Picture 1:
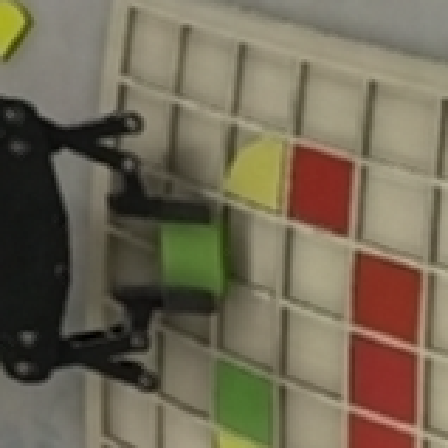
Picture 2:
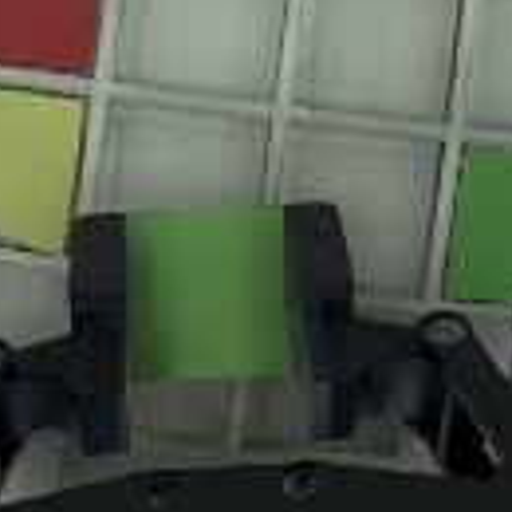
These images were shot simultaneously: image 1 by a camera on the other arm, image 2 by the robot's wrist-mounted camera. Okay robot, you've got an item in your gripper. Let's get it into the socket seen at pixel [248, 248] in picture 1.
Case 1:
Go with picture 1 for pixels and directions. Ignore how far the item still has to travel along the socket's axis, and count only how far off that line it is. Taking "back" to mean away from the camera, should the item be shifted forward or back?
forward
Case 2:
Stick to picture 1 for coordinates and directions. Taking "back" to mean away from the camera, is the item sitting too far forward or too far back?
too far back
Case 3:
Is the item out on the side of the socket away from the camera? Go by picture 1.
Yes
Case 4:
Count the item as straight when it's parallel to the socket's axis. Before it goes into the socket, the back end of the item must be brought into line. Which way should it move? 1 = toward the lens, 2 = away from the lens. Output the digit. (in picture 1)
2
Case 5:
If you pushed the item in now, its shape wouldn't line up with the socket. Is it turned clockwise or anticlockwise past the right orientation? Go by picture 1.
It's turned anticlockwise past it.
